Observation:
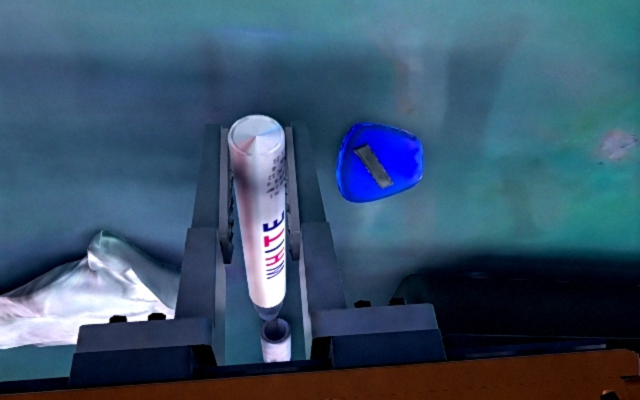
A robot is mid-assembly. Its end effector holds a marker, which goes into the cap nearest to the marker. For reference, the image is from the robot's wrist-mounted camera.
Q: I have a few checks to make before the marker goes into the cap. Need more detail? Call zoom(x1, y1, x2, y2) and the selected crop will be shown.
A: zoom(220, 280, 320, 380)
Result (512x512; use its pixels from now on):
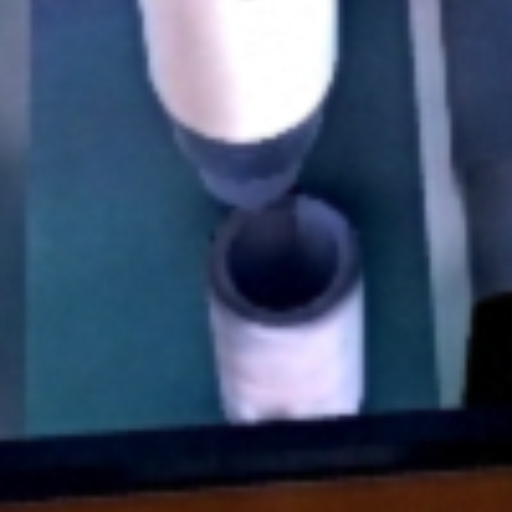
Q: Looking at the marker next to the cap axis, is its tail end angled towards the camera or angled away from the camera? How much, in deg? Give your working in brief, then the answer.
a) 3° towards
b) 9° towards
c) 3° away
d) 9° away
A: If it were straight, the marker would be seen about 31° from end-on
It's seen about 22° from end-on
Its tail end leans 31 - 22 = 9° towards the camera, so its leading end points away from the camera
Answer: b
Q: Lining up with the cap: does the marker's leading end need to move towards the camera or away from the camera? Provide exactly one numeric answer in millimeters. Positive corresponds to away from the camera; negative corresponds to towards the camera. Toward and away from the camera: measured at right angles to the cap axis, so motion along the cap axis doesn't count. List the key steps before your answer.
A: Leading end at [253, 204], cap at [282, 259]
Gap along the axis ≈ 6.8 mm
Pushed straight in, it lands at [256, 239]
Its miss has a component of 22.3 px away from the camera
Scale that way ≈ 9.03 px/mm
Offset = 22.3 / 9.03 = 2.5 mm
Answer: -2.5
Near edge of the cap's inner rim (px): [287, 310]
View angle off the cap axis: 29°
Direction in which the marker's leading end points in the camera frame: [-0.05, 0.56, 0.83]
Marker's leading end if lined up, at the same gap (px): [280, 224]
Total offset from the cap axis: 3.5 mm
